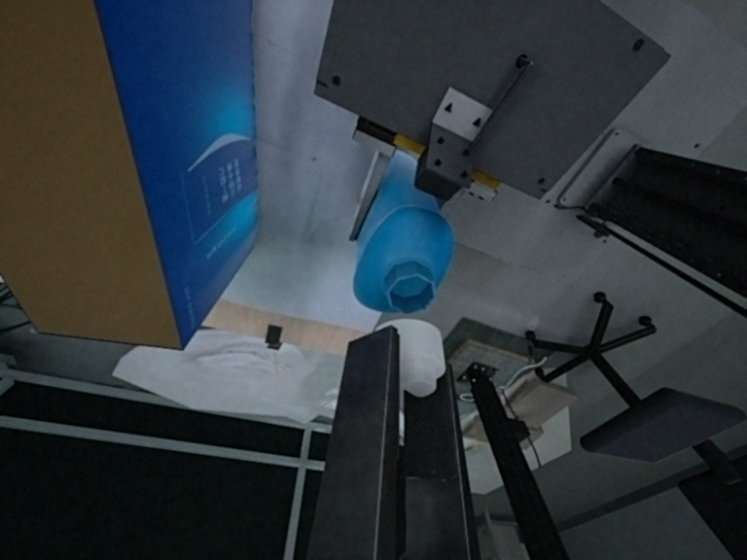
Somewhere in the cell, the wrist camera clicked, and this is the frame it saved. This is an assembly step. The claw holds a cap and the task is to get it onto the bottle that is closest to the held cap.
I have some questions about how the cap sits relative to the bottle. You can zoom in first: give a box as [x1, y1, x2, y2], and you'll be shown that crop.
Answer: [340, 250, 520, 430]
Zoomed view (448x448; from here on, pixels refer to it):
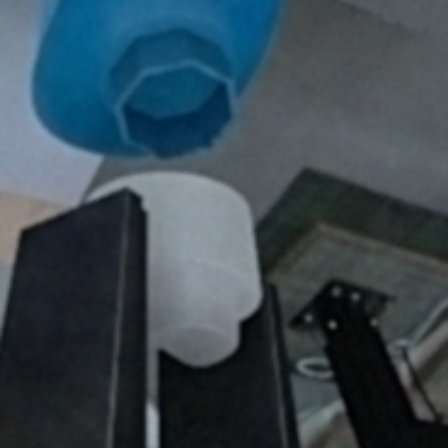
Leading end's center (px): (165, 217)
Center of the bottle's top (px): (176, 112)
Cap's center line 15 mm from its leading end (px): (166, 294)
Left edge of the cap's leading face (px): (84, 221)
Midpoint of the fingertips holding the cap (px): (153, 263)
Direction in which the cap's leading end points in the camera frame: [0.07, -0.76, 0.65]

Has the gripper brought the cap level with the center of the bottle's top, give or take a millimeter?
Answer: No
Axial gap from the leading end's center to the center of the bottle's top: 20.9 mm
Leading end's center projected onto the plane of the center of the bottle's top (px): (152, 144)
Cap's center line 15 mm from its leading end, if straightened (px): (176, 283)

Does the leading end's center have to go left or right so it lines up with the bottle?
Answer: Right

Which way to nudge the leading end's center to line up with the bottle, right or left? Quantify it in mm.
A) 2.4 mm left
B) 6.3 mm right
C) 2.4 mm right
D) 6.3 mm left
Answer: B

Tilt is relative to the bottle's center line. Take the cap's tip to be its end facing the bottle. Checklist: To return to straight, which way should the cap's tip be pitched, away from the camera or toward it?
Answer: The tip should be pitched 12° away from the camera.

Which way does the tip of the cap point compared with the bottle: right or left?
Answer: Right

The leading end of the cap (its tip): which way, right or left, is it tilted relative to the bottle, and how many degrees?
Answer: Right, 9°

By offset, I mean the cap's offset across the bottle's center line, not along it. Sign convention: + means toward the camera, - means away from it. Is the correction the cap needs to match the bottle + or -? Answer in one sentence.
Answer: The correction is +.

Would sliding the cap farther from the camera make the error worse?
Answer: Yes
